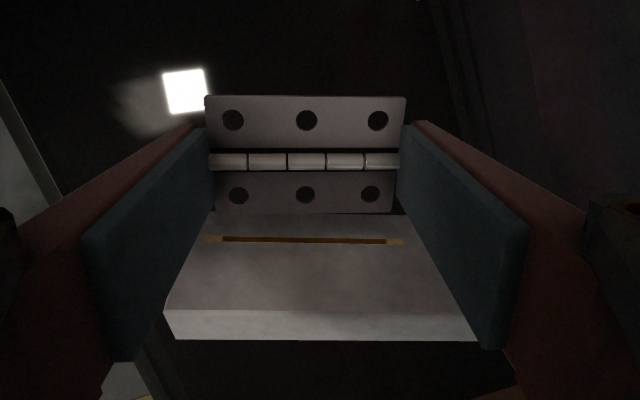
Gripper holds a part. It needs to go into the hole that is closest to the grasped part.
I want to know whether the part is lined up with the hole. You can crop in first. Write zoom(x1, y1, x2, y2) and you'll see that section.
zoom(190, 30, 480, 320)
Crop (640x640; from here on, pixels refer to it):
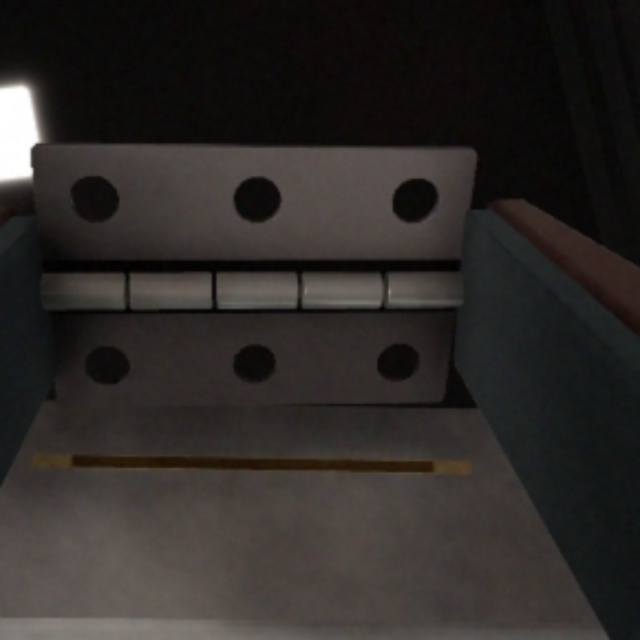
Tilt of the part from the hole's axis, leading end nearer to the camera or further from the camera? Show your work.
Leading end at (253, 403)
30 mm back along its center line: (257, 172)
If it were straight, that would be at (259, 210)
The difference has a component of 48.0 px further from the camera
At about 5.48 px/mm, that's 48.0 / 5.48 = 8.8 mm
Its tail end leans asin(8.8 / 30) = 17° that way, so its leading end points nearer to the camera
Final answer: nearer
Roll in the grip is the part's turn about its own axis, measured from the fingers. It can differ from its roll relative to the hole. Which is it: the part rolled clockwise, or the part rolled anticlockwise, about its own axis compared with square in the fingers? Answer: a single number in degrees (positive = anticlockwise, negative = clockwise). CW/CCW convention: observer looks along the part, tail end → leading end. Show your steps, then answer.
Across its leading end, its midline runs from (58, 406) to (442, 400)
Square in the fingers, that would run from (59, 402) to (444, 404)
So it's rolled about 2° anticlockwise
Final answer: 2
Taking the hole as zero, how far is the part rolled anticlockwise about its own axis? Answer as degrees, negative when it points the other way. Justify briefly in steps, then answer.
Across its leading end, its midline runs from (58, 406) to (442, 400)
Matched to the hole, that would run from (59, 400) to (444, 406)
So it's rolled about 3° anticlockwise
Final answer: 3
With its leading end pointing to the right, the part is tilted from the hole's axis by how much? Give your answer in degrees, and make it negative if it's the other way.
1
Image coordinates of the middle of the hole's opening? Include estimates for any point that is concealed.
(254, 464)
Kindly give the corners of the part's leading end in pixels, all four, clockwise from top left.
(58, 403), (441, 398), (443, 403), (57, 408)
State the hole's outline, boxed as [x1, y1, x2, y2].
[69, 455, 435, 472]
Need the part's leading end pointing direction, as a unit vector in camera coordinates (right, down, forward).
[-0.03, 0.87, 0.49]
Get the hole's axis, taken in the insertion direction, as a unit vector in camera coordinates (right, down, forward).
[-0.04, 0.69, 0.73]
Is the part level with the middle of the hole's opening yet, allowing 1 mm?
no
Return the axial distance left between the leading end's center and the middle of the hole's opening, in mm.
12.3 mm
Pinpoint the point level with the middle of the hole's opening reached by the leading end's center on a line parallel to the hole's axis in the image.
(252, 462)
